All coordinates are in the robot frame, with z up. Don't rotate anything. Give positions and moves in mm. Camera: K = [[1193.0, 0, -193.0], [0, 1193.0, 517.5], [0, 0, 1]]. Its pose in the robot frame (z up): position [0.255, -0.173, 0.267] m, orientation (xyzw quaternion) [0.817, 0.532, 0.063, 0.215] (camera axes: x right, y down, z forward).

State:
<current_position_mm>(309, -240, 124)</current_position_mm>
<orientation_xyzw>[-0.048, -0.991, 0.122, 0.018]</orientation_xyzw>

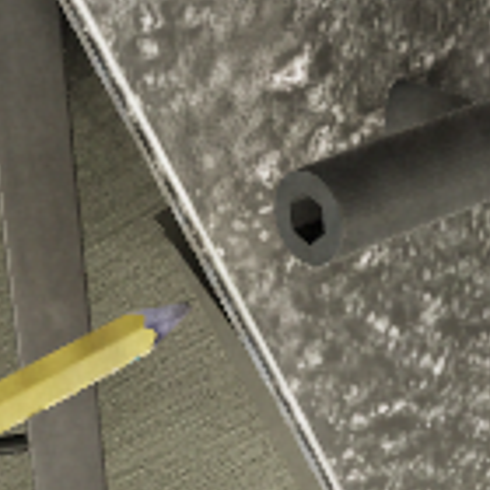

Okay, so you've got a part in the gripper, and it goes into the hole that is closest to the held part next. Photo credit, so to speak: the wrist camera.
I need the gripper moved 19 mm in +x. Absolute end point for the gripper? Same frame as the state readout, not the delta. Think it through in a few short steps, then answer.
Now at (309, -240, 124)
Move by (19, 0, 0)
x: 309 + 19 = 328
y: -240 + 0 = -240
z: 124 + 0 = 124
Final answer: (328, -240, 124)
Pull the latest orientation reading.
[-0.048, -0.991, 0.122, 0.018]
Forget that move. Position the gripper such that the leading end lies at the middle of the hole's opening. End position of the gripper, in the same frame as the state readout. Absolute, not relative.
(307, -217, 111)
